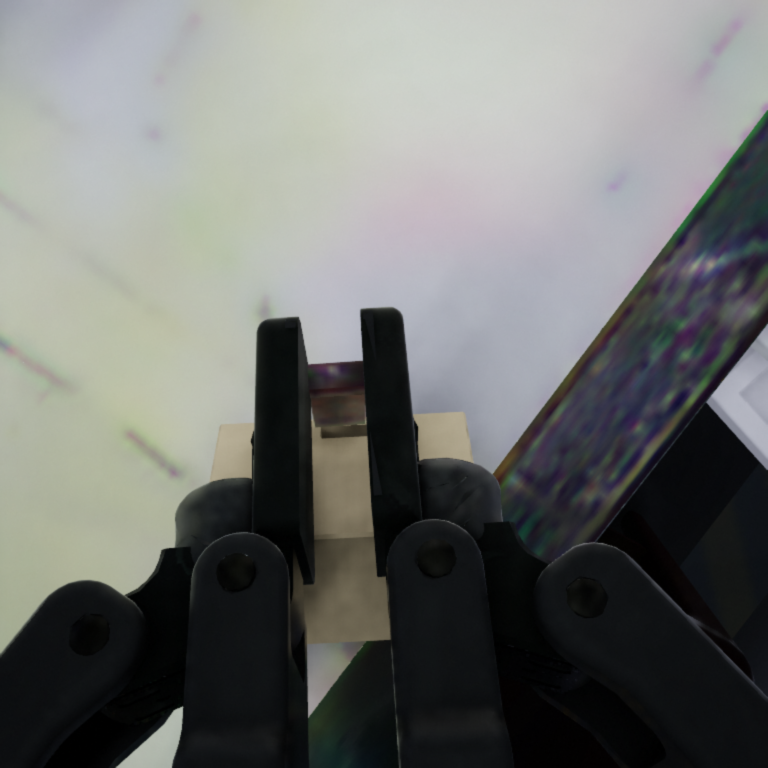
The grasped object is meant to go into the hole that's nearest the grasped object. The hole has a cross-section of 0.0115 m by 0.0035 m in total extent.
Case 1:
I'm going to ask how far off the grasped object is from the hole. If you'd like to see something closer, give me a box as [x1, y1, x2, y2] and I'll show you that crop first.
[230, 270, 420, 460]
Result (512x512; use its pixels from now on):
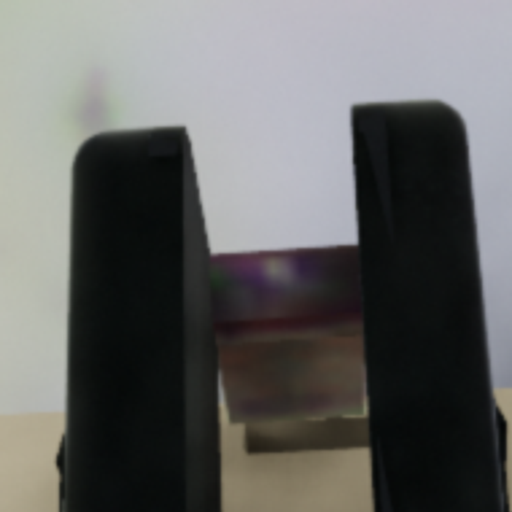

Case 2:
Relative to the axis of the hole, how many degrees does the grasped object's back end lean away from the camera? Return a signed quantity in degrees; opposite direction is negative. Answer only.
-24

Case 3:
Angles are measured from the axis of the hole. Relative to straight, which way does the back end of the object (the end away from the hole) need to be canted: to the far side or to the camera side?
Far side

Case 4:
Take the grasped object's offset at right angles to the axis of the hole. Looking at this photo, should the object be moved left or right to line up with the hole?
It should be moved right.

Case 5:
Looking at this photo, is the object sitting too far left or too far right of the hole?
It's sitting too far left.

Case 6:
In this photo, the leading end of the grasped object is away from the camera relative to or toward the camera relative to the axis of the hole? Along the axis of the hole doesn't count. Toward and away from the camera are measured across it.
Toward

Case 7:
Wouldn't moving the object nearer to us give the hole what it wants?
No

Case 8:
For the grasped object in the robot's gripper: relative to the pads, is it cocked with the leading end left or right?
Left

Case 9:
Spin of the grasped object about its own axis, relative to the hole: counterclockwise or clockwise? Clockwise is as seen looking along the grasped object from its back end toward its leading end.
Counterclockwise

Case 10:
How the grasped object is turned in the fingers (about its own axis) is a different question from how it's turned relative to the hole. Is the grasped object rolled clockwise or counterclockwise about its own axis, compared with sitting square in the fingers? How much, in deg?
Counterclockwise, 1 degree
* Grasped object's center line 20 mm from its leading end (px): (285, 275)
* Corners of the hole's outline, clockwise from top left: (244, 423), (399, 415), (400, 446), (243, 454)
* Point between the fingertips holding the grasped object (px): (279, 204)
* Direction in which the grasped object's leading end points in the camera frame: [-0.01, 0.47, 0.88]
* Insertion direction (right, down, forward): [0.04, 0.79, 0.61]
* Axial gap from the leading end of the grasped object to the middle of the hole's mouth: 4 mm
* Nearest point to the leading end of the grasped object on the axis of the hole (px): (317, 388)
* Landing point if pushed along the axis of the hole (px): (300, 455)
